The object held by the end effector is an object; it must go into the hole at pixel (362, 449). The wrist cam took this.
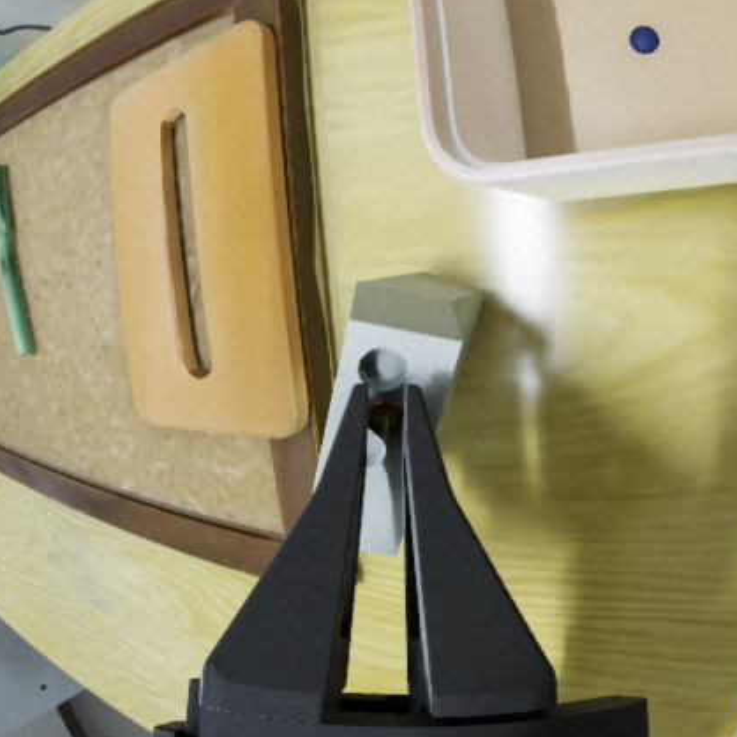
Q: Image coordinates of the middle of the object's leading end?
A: [385, 413]

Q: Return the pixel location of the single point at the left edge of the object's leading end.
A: [366, 412]

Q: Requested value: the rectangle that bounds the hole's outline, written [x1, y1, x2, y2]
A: [340, 431, 385, 467]

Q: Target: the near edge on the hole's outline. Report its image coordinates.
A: [363, 431]

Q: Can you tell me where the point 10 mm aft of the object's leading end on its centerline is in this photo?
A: [385, 439]

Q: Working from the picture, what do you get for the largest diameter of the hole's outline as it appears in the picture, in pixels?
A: 46 px

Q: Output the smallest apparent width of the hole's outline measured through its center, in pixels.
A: 37 px

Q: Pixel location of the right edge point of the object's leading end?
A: [405, 413]

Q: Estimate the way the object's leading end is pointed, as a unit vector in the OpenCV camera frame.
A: [0.01, -0.38, 0.92]

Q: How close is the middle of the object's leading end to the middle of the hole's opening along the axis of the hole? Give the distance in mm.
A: 3 mm

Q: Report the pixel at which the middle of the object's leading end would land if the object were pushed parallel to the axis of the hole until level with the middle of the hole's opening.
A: [385, 407]

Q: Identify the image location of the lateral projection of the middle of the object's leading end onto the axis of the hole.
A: [362, 456]

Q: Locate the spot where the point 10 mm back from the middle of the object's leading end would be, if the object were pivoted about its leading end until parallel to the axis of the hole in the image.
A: [385, 434]

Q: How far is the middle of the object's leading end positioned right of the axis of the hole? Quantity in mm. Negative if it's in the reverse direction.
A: 6

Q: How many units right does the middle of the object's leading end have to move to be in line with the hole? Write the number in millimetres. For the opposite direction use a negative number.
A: -6

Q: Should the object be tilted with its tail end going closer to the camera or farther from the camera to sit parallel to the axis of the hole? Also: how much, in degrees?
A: Closer, 9°

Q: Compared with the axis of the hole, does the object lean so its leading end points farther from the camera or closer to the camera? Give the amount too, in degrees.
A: Closer, 9°

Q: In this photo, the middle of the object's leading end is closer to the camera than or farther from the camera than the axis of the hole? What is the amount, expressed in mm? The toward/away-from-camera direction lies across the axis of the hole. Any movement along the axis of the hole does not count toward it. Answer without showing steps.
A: Closer, 14 mm

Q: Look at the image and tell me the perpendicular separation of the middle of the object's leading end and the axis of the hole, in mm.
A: 15 mm
